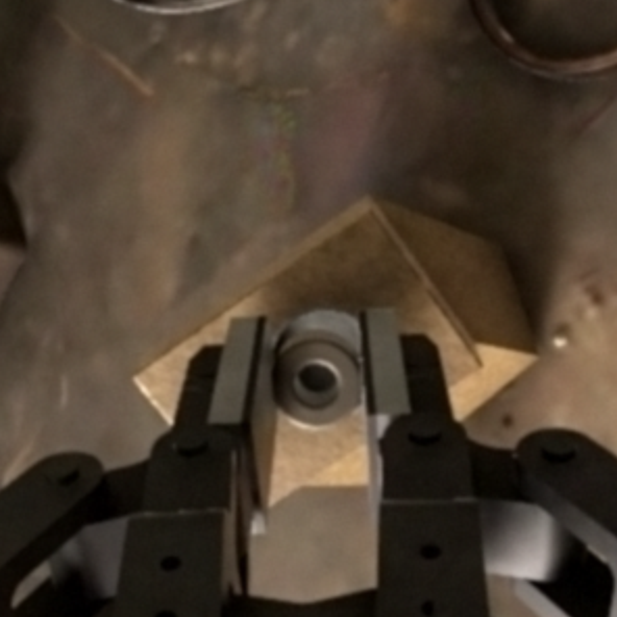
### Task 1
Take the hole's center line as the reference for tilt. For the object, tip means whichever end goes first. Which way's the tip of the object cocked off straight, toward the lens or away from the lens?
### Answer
Away
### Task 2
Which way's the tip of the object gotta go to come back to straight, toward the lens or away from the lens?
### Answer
Toward
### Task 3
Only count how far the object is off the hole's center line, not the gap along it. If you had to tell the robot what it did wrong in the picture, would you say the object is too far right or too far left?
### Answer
I'd say it's too far left.
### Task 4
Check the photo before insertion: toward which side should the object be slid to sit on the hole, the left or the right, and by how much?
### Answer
The right, 1.6 mm
